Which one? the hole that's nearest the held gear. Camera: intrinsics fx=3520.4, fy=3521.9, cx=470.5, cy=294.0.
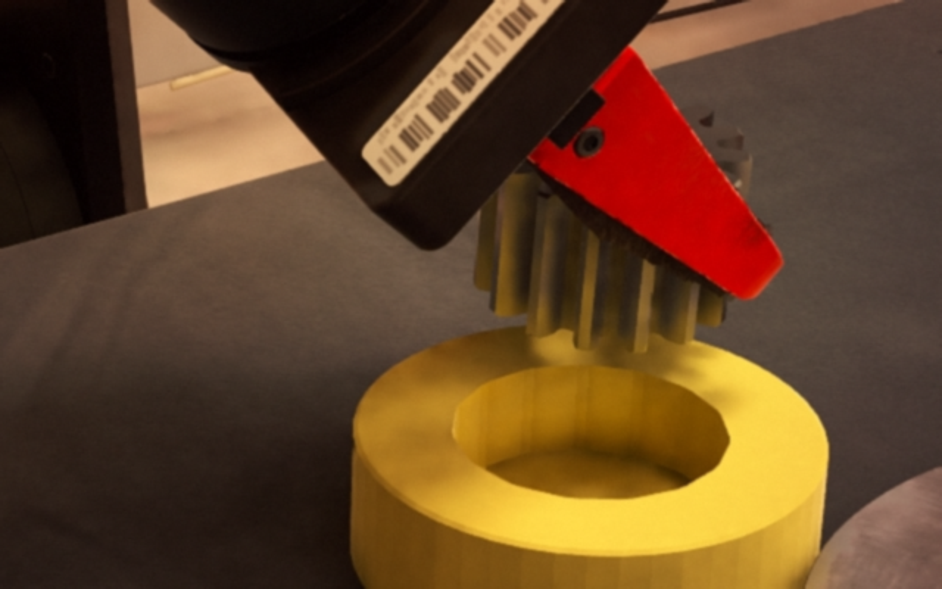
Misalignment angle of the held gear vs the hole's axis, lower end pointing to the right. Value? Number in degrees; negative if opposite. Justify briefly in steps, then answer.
Lower end at (603, 284)
10 mm back along its center line: (609, 230)
If it were straight, that would be at (607, 228)
The difference has a component of 2.1 px to the right
At about 6.27 px/mm, that's 2.1 / 6.27 = 0.3 mm
Its top leans asin(0.3 / 10) = 2° that way, so its lower end points to the left
Answer: -2
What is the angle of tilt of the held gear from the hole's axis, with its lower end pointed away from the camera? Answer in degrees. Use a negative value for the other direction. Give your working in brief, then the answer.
If it were straight, the held gear would be seen about 64° from end-on
It's seen about 59° from end-on
Its top leans 64 - 59 = 5° nearer to the camera, so its lower end points further from the camera
Answer: 5
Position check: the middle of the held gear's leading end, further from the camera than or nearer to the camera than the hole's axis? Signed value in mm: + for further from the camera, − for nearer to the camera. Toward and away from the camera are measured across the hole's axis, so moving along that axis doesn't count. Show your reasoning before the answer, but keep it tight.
Lower end at (603, 284), hole at (590, 430)
Gap along the axis ≈ 10.9 mm
Pushed straight in, it lands at (600, 344)
Its miss has a component of 85.8 px further from the camera
Scale that way ≈ 2.97 px/mm
Offset = 85.8 / 2.97 = 28.9 mm
Answer: 28.9
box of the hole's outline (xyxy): [453, 365, 730, 499]
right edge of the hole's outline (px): (730, 438)
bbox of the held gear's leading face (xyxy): [472, 218, 733, 354]
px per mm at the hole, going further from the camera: 3.1
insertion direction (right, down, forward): [-0.04, 0.89, 0.45]
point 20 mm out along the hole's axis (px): (597, 315)
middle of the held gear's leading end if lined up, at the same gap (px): (594, 367)
